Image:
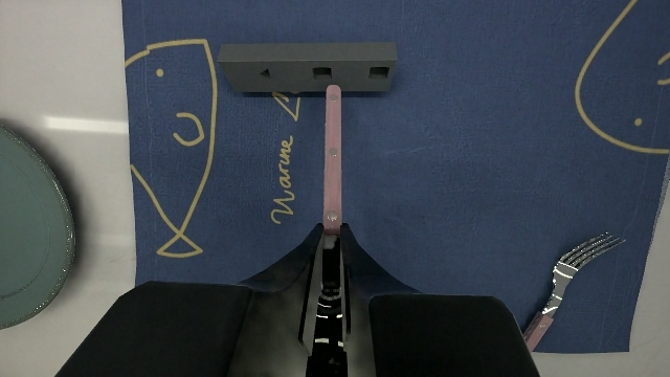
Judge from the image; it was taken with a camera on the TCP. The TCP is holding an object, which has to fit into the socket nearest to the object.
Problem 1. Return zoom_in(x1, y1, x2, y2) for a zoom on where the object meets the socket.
zoom_in(280, 40, 390, 150)
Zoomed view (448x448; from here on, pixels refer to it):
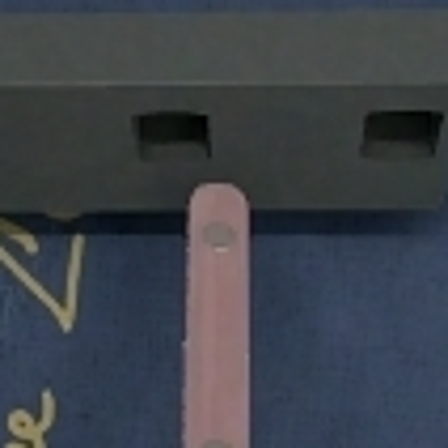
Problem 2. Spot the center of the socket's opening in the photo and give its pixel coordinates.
[171, 137]
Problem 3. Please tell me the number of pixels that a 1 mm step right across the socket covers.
4.9
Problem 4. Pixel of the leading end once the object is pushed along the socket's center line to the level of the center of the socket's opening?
[219, 140]
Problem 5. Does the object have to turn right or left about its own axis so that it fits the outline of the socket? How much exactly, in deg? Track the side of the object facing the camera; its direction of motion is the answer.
6.7° left
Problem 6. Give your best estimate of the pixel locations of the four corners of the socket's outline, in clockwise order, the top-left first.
[130, 112], [208, 111], [210, 161], [137, 162]
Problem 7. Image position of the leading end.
[217, 195]
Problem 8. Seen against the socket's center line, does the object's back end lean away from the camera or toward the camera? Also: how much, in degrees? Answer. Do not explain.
1.9° away
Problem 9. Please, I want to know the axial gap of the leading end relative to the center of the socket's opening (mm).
14.3
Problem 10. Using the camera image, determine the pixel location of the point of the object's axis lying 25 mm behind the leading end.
[216, 302]
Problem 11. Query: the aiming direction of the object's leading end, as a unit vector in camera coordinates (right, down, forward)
[0.01, -0.95, 0.31]
